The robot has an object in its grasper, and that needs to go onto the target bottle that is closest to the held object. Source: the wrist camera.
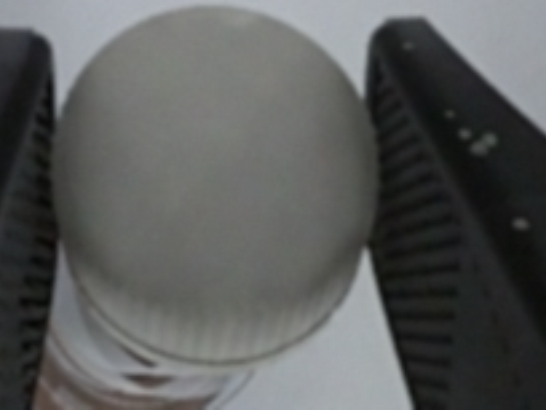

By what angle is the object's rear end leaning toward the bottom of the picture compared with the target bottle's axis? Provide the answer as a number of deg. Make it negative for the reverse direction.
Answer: -20

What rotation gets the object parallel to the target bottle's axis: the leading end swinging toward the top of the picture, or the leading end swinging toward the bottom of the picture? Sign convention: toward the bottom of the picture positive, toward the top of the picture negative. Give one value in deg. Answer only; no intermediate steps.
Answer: -20

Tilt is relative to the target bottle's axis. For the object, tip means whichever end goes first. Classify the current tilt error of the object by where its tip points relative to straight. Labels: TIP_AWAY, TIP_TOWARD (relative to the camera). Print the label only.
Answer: TIP_AWAY

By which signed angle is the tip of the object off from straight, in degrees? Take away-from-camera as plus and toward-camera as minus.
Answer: +15°

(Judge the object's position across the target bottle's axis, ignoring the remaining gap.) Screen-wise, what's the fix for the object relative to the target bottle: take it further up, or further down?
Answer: Take it further down on the screen.

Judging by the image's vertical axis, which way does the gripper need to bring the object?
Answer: Down

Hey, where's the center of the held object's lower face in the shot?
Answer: (211, 209)

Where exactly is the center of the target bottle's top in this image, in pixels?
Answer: (184, 266)

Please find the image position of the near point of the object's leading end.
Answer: (63, 254)

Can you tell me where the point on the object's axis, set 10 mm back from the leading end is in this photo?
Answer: (213, 169)

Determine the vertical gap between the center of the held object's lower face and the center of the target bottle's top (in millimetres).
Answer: 9.5 mm

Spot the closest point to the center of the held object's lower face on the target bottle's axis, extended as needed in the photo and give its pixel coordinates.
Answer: (214, 262)

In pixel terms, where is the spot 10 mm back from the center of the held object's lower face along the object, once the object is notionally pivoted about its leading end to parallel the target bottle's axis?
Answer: (247, 199)

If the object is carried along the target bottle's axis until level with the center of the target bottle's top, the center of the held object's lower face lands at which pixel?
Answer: (181, 217)
